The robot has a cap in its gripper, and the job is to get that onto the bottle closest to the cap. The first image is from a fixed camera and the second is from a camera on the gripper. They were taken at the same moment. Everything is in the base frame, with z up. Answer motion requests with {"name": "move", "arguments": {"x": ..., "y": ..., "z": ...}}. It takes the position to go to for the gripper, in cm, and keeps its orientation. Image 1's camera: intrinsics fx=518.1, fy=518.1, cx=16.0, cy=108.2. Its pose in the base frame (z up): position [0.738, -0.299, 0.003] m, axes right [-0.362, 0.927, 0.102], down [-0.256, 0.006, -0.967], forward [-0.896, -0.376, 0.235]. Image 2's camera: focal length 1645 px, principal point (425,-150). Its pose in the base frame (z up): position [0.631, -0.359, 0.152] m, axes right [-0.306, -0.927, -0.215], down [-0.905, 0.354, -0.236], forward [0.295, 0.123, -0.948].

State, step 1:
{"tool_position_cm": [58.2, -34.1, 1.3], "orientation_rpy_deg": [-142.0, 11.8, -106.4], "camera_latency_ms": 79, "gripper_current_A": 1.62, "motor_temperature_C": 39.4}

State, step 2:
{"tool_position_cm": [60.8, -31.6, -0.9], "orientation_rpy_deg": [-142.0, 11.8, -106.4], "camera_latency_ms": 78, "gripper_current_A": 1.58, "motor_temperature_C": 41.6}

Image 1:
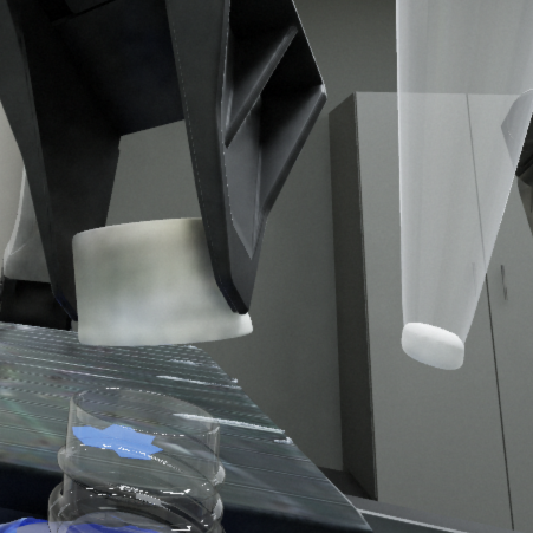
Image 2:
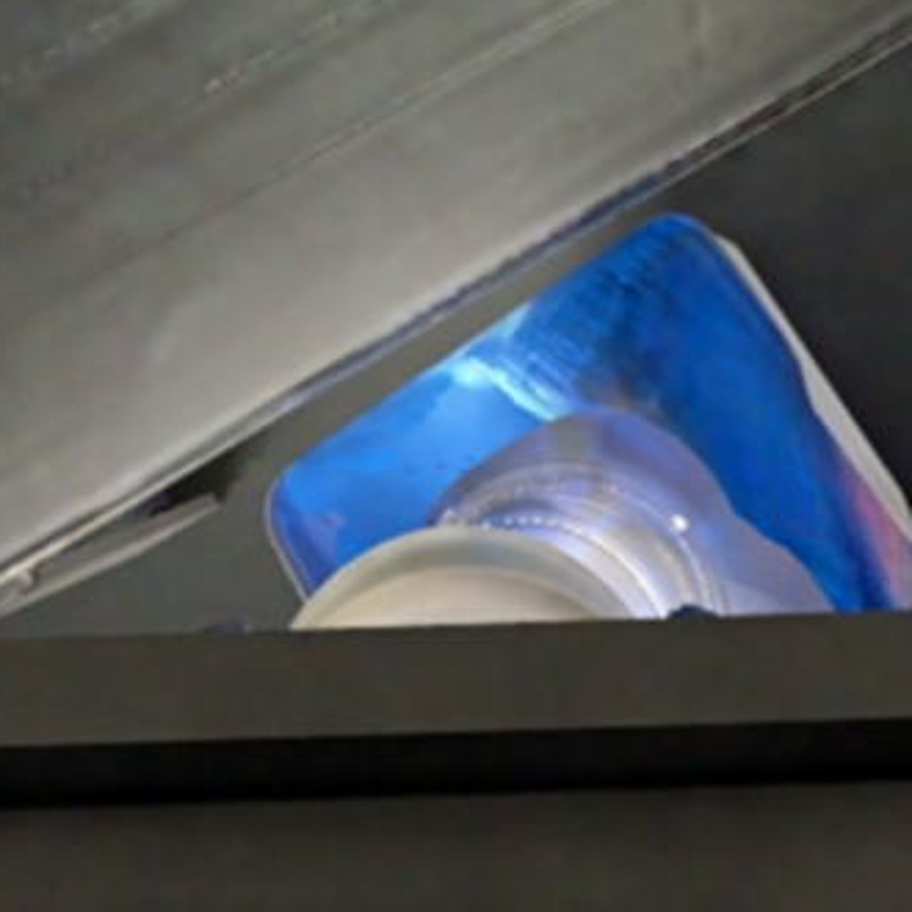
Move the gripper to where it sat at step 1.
{"name": "move", "arguments": {"x": 58.2, "y": -34.1, "z": 1.3}}
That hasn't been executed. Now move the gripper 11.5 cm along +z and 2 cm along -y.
{"name": "move", "arguments": {"x": 60.8, "y": -33.6, "z": 10.6}}
